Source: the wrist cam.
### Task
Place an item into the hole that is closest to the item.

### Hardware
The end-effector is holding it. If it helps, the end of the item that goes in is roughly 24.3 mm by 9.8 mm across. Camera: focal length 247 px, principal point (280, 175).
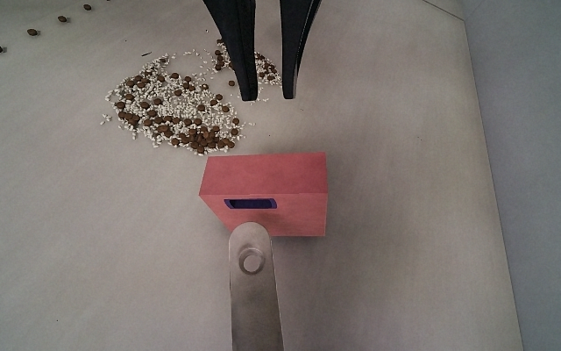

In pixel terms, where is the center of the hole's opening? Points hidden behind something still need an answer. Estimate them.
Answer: (250, 204)
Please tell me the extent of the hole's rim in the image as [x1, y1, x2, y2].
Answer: [227, 199, 272, 208]
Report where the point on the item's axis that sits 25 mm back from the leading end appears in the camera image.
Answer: (252, 266)
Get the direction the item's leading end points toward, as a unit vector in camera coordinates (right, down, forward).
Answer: [-0.14, -0.84, 0.52]
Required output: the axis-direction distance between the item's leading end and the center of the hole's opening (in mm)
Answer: 13
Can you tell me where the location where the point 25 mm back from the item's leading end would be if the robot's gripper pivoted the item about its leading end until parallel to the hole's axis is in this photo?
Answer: (243, 266)
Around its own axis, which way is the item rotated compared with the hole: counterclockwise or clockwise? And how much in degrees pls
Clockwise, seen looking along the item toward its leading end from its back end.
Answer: 11° clockwise
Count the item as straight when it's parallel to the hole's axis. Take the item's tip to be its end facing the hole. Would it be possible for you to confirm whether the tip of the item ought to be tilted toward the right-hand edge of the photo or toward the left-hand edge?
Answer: It ought to be tilted toward the right-hand edge.
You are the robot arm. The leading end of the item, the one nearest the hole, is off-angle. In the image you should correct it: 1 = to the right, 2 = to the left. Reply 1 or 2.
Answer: 1
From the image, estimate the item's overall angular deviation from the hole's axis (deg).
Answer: 11
